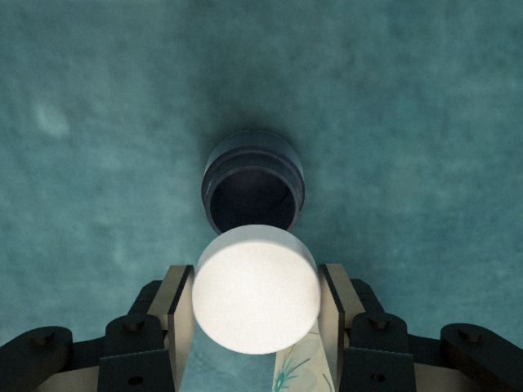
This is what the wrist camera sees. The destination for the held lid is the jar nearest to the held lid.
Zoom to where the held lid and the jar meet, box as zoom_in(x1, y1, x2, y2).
zoom_in(80, 130, 330, 380)
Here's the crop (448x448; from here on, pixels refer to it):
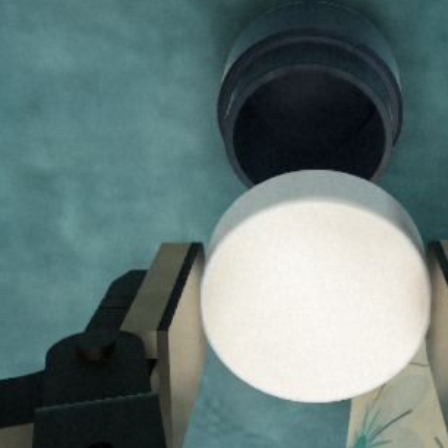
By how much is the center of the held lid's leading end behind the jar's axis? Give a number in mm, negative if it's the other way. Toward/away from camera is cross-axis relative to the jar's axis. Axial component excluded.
9
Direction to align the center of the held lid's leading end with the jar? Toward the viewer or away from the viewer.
toward
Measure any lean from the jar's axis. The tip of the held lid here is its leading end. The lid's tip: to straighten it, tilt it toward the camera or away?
Toward, by 8°.
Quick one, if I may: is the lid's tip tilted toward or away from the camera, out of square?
Away
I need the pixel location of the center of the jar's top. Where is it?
(308, 140)
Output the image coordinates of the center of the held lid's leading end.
(316, 270)
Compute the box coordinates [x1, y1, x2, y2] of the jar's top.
[224, 63, 394, 212]
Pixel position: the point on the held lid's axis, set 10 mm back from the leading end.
(316, 299)
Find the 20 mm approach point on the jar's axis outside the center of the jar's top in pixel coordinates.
(306, 190)
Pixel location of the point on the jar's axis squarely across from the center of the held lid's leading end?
(304, 230)
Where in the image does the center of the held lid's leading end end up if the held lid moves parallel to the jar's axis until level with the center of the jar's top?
(318, 176)
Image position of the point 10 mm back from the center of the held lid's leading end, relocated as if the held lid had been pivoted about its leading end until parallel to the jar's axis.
(315, 305)
